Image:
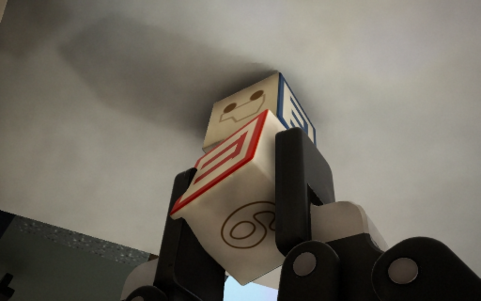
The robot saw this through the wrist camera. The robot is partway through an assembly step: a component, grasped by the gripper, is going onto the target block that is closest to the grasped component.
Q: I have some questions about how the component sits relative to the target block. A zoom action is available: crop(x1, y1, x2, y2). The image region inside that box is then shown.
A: crop(110, 0, 400, 290)
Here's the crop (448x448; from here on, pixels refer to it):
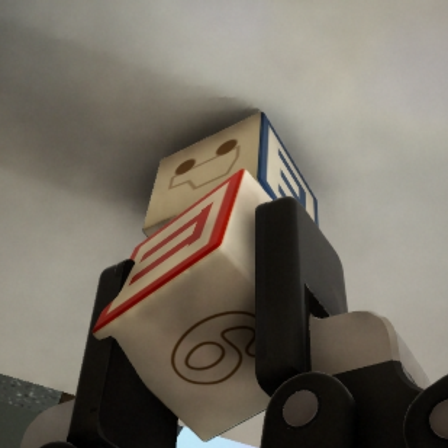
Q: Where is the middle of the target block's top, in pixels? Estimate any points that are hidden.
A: (232, 254)
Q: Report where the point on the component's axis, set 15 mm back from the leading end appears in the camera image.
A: (224, 303)
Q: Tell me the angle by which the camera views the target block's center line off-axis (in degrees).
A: 39 degrees
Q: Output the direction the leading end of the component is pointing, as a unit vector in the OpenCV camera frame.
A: [0.18, -0.47, 0.86]
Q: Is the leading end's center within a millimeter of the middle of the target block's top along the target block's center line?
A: No
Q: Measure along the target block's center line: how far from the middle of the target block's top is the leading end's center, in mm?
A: 13.1 mm
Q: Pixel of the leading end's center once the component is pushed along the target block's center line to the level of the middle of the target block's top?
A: (238, 222)
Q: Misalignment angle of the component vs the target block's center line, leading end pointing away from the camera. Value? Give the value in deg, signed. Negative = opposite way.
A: 8
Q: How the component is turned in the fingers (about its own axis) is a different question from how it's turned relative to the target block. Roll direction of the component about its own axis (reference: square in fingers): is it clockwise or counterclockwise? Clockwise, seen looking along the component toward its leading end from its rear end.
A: Counterclockwise
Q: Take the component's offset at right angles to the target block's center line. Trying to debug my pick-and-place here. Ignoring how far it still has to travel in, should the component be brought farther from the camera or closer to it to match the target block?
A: Farther
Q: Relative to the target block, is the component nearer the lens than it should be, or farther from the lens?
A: Nearer
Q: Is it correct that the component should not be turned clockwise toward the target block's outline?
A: No
